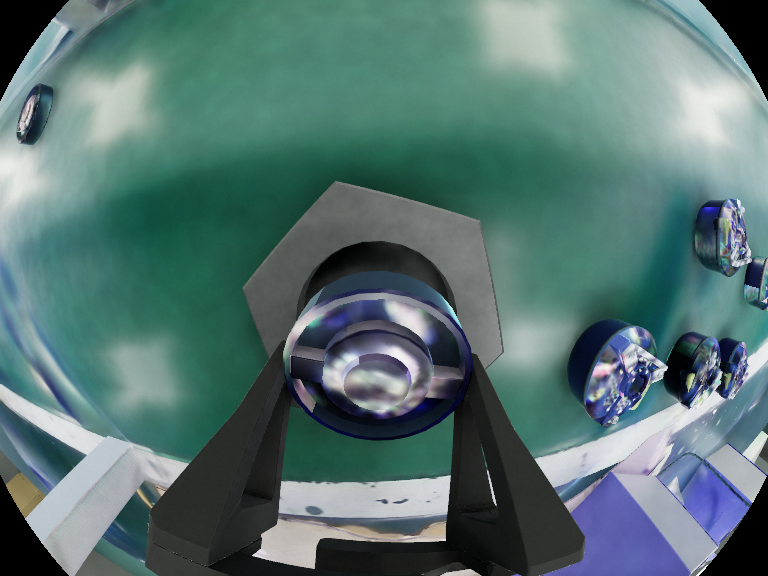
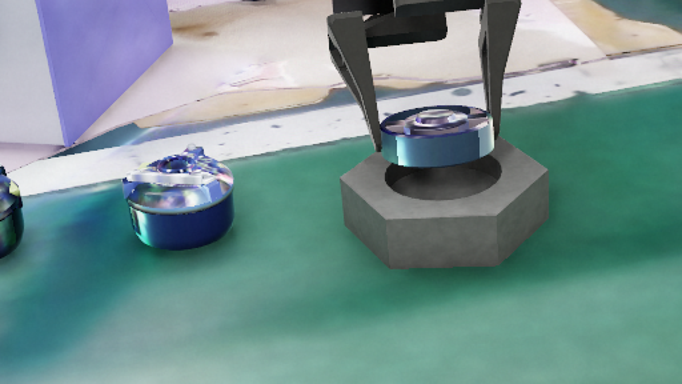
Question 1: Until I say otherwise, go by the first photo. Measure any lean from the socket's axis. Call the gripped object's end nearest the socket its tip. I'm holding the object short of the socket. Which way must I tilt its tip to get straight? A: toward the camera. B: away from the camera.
B
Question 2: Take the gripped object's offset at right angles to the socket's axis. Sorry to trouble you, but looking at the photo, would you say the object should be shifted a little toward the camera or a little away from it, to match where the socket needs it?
toward
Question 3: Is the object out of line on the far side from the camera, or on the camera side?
On the far side from the camera, 7.2 mm.
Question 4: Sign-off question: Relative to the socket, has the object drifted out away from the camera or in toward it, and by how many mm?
Out away from the camera, 7.2 mm
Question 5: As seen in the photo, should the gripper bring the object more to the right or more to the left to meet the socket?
It should bring it more to the left.
